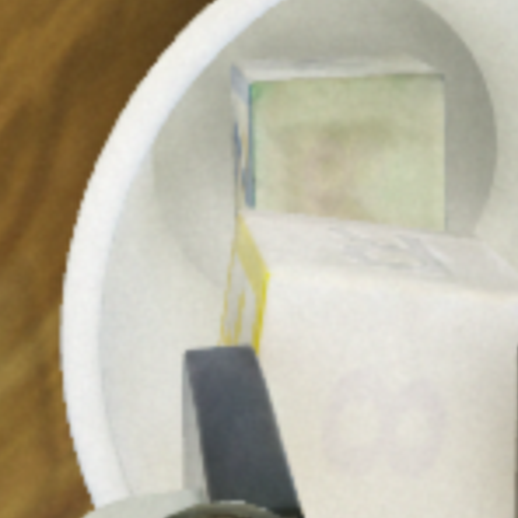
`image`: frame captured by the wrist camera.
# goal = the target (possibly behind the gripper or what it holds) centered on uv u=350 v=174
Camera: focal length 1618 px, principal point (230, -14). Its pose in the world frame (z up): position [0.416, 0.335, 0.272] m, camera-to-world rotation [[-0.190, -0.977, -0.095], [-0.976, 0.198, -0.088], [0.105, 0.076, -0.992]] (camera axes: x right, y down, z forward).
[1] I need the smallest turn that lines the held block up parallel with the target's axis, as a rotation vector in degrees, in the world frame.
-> [0, 1, 0]

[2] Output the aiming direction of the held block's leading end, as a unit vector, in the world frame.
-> [0.01, 0.00, -1.00]

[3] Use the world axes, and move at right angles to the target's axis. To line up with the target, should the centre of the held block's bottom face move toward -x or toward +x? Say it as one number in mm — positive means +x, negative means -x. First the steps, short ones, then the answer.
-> Move to the right ≈ 10.5 mm, along [-0.19, -0.98, 0.00]
Move toward the bottom of the picture ≈ -9.4 mm, along [-0.98, 0.19, 0.00]
x: 10.5 × -0.19 + -9.4 × -0.98 = 7.2 mm
Answer: 7.2

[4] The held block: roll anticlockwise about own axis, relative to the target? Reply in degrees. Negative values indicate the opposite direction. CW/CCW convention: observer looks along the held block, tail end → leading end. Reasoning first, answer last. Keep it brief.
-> Across its leading end, its midline runs from (218, 327) to (462, 352)
Matched to the target, that would run from (217, 347) to (463, 333)
So it's rolled about 9° clockwise
Answer: -9

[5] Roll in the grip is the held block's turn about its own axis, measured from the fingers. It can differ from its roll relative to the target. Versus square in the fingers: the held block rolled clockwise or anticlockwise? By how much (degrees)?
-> clockwise, 9°

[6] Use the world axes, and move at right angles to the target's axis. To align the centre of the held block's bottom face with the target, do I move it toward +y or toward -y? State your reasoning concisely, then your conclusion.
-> Move to the right ≈ 10.5 mm, along [-0.19, -0.98, 0.00]
Move toward the bottom of the picture ≈ -9.4 mm, along [-0.98, 0.19, 0.00]
y: 10.5 × -0.98 + -9.4 × 0.19 = -12.1 mm
Answer: -y

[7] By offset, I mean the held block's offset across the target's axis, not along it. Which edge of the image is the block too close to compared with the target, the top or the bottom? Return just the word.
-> bottom

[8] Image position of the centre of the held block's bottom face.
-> (341, 340)

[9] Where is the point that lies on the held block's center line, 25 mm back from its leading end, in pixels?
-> (383, 414)

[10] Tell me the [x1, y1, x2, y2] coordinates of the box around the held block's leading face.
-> [202, 205, 480, 471]

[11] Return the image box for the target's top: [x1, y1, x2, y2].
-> [248, 71, 450, 278]

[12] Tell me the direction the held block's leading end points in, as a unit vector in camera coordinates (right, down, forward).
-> [-0.10, -0.09, 0.99]

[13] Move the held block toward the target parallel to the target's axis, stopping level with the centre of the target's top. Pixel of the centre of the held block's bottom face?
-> (281, 238)

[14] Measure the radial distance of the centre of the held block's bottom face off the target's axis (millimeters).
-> 14.1 mm
